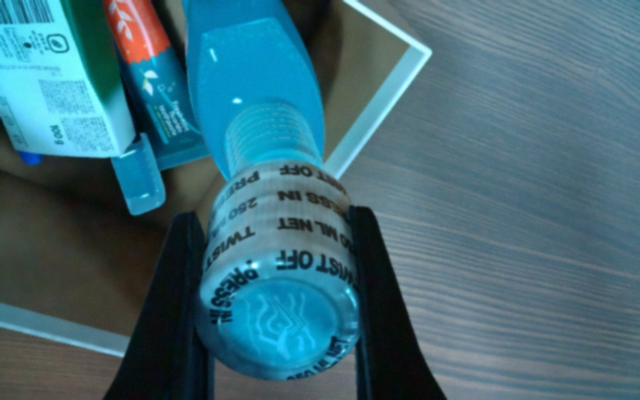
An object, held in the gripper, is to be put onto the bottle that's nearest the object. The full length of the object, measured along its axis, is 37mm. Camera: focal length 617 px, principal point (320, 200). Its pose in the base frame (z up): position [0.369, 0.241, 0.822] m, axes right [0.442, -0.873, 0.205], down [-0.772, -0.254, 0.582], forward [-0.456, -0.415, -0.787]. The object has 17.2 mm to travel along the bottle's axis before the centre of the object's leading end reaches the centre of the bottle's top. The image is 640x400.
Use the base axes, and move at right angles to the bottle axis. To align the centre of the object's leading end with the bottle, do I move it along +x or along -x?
-x

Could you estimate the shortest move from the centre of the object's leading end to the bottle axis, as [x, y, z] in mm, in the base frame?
[-3.3, -4.1, 0.0]

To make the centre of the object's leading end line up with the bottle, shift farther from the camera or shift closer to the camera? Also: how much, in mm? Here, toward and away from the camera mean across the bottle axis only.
5.1 mm farther

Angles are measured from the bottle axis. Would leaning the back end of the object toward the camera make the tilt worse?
Yes

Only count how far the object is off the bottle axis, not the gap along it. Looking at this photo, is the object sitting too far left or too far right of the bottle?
It's sitting too far left.

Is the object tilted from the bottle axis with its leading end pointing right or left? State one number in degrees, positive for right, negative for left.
9.1

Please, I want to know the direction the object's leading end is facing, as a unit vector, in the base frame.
[0.01, -0.19, -0.98]
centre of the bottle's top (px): (281, 188)
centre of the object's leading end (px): (283, 214)
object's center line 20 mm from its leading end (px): (281, 268)
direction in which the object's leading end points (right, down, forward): [-0.03, -0.53, 0.85]
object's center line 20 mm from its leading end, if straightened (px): (298, 273)
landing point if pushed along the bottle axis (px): (272, 173)
